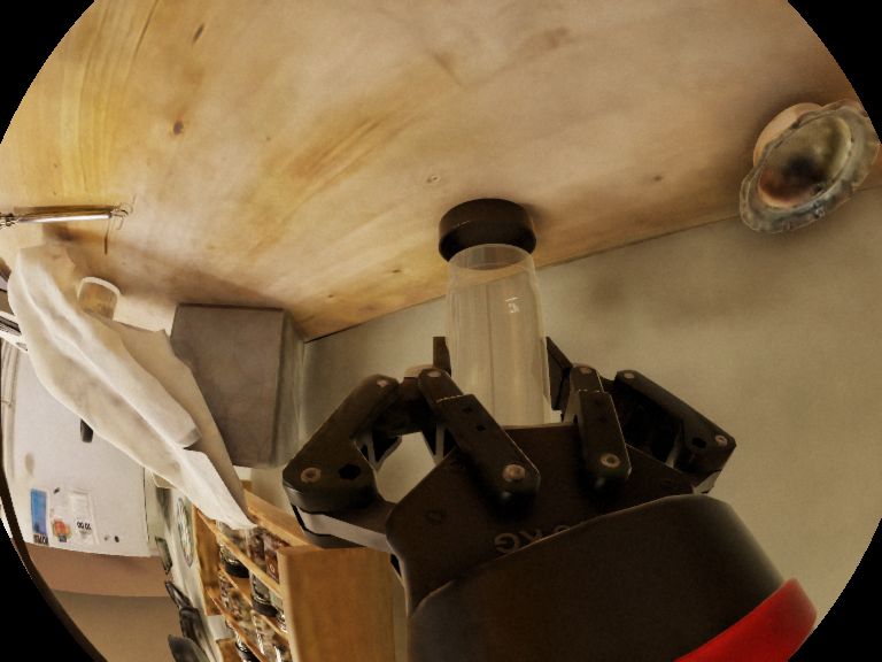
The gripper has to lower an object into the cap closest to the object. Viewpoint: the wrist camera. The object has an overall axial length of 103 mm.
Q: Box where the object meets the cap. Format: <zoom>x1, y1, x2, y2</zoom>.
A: <zoom>310, 110, 650, 450</zoom>
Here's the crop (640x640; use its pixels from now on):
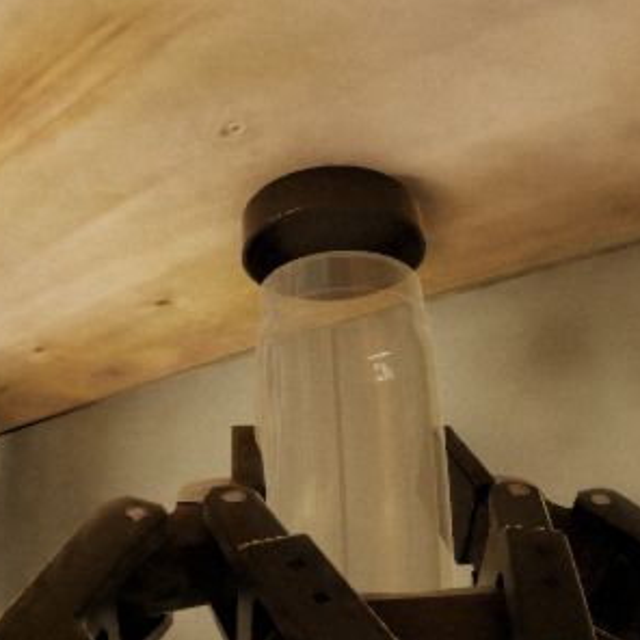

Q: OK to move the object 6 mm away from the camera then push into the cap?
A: Not yet. That move goes the wrong way. Shift the object 6 mm toward the camera. Then slide it straight in.

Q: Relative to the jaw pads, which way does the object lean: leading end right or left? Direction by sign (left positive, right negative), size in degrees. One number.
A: 0.0

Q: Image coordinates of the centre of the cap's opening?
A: (334, 258)

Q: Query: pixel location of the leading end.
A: (339, 293)

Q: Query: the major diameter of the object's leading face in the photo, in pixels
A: 162

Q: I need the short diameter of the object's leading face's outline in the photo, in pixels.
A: 77

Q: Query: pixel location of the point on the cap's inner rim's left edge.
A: (246, 266)

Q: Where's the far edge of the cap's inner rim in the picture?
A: (338, 299)

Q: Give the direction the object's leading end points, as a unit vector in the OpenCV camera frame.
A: [-0.01, -0.96, 0.30]

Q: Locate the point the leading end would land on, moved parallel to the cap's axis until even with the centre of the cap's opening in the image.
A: (337, 269)

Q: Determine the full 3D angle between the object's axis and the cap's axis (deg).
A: 0.7
